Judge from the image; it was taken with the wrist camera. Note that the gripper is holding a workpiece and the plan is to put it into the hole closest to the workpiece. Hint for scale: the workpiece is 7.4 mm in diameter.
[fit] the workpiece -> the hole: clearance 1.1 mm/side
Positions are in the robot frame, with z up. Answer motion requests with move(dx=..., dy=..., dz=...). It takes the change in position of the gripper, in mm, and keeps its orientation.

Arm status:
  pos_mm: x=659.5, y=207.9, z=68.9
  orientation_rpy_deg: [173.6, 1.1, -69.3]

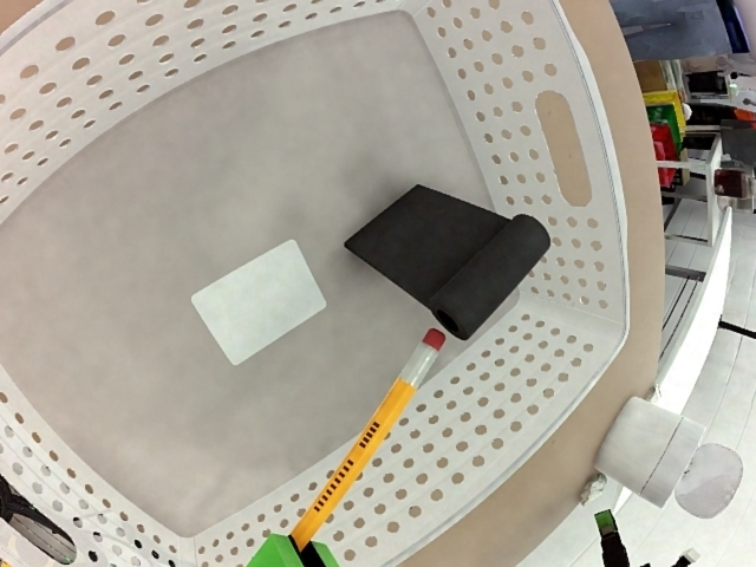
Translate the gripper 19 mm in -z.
move(dx=0.0, dy=0.0, dz=-19.0)
